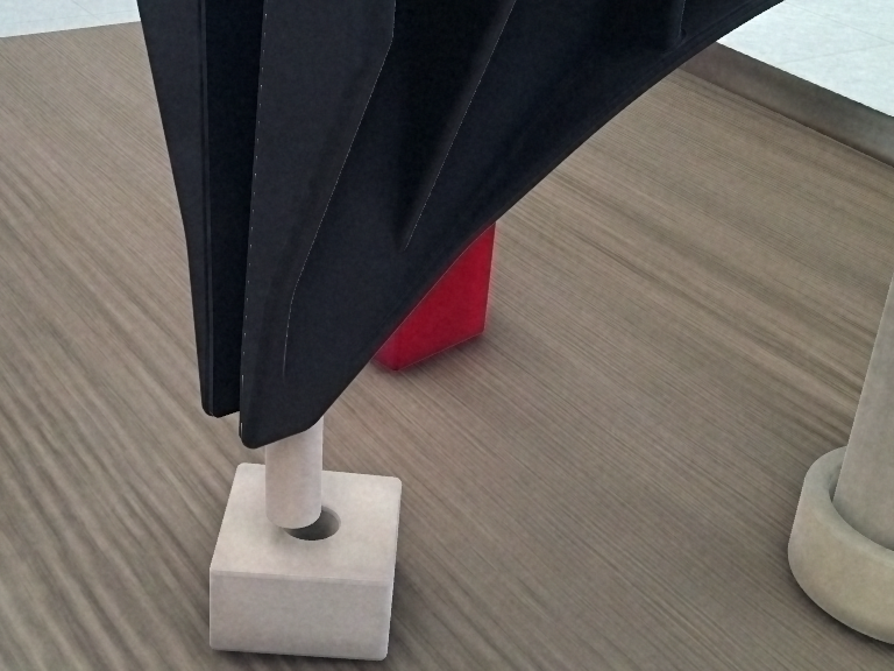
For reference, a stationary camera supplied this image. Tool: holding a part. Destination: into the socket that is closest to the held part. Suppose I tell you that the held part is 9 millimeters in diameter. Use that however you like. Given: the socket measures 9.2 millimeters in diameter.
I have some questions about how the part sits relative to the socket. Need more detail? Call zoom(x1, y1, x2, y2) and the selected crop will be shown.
zoom(170, 400, 360, 590)
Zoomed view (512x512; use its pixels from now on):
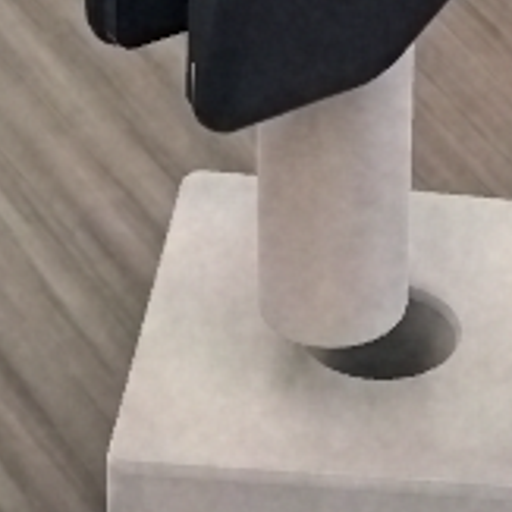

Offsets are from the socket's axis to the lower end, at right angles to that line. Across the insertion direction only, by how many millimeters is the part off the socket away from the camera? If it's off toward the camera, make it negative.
-3 mm
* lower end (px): (332, 304)
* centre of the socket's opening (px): (380, 326)
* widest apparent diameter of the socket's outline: 156 px
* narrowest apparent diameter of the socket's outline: 93 px
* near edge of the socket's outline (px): (379, 374)
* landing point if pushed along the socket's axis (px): (330, 351)
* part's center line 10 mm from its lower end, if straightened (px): (337, 167)
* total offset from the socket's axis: 4 mm
